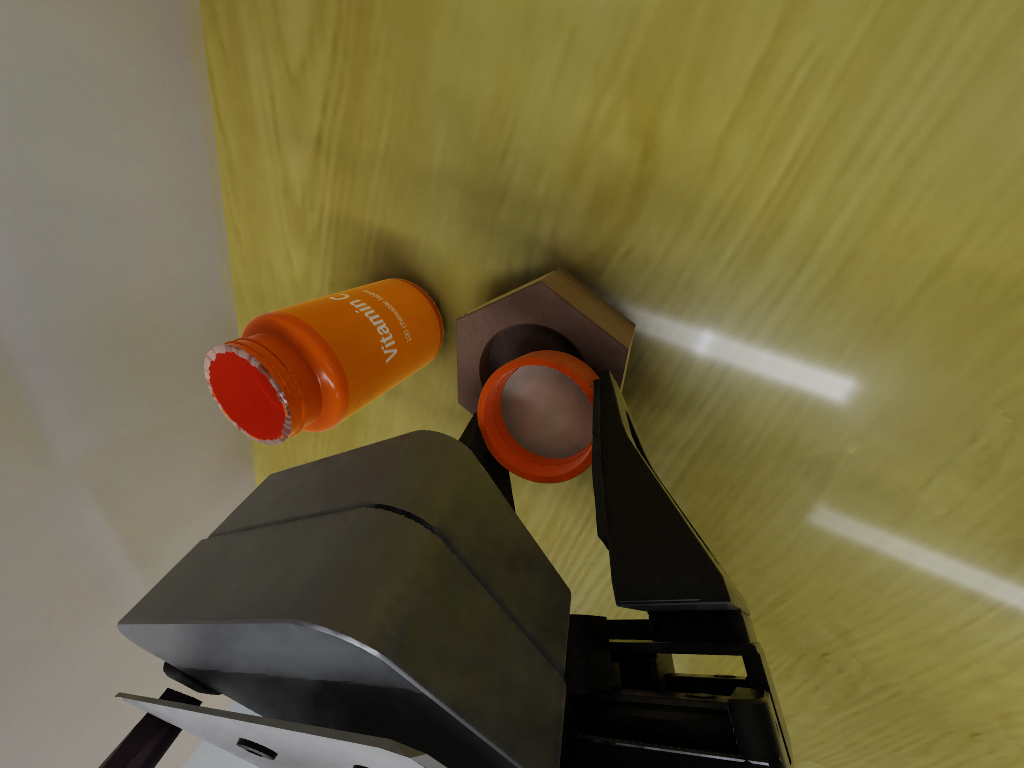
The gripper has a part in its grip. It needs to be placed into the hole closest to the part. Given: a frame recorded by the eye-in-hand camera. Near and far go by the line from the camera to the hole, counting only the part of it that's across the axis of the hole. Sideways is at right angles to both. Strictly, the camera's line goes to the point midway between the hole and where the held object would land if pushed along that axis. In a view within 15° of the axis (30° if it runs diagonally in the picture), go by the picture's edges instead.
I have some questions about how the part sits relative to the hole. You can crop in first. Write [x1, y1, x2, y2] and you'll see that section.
[400, 290, 680, 570]
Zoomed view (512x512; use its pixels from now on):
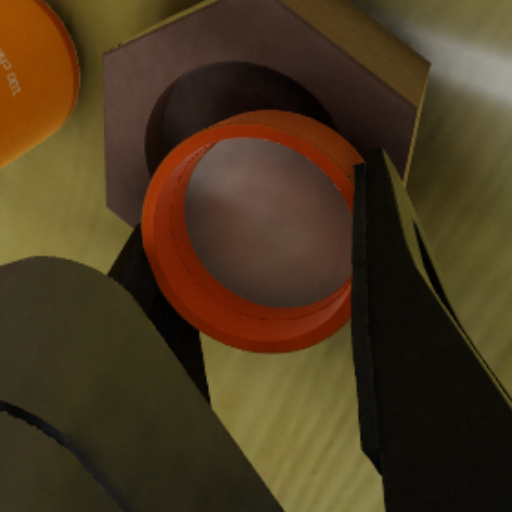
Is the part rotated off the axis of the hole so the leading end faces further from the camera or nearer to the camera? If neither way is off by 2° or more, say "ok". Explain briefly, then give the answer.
If it were straight, the part would be seen about 33° from end-on
It's seen about 24° from end-on
Its tail end leans 33 - 24 = 9° nearer to the camera, so its leading end points further from the camera
Answer: further
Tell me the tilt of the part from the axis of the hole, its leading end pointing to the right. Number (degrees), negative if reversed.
6
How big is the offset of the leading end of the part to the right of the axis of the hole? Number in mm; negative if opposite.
13.2
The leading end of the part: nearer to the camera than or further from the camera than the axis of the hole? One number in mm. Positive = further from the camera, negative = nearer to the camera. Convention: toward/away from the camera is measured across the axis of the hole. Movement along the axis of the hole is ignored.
2.3
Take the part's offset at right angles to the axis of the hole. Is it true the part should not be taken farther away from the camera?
Yes
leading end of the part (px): (274, 216)
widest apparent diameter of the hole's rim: 213 px
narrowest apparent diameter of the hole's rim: 183 px
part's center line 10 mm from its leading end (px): (262, 229)
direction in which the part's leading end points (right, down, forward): [0.37, -0.24, 0.90]
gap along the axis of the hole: 6.8 mm
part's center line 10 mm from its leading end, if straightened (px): (262, 237)
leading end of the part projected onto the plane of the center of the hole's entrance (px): (282, 202)
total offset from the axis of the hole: 13.4 mm
